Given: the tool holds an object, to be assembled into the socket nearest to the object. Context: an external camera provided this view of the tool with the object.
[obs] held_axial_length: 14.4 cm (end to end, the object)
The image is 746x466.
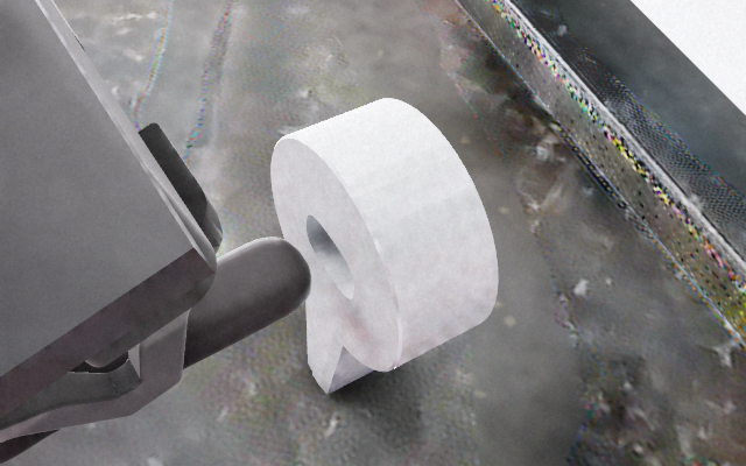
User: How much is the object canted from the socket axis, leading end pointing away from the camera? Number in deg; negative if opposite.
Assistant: -2
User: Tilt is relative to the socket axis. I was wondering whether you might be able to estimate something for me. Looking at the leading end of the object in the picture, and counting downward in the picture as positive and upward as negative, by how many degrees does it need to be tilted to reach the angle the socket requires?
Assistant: +3°
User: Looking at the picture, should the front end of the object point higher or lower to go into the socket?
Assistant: lower
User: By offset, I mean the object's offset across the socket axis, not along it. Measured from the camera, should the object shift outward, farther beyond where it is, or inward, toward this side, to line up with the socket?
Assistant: Inward
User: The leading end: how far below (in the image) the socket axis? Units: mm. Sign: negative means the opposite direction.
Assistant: -1.7
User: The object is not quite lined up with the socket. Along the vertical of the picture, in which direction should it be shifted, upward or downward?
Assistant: Downward
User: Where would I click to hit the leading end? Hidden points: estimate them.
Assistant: [303, 260]
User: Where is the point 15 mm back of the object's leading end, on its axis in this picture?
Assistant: [245, 290]
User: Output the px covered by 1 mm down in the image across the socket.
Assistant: 4.4
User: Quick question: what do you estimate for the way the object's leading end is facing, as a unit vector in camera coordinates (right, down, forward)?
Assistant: [0.83, -0.44, 0.34]
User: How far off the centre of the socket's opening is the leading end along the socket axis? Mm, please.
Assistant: 5.4 mm
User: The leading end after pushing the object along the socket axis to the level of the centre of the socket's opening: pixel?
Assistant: [323, 251]
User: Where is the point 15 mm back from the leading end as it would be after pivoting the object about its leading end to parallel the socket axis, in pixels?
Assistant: [244, 286]
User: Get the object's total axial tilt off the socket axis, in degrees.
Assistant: 4°
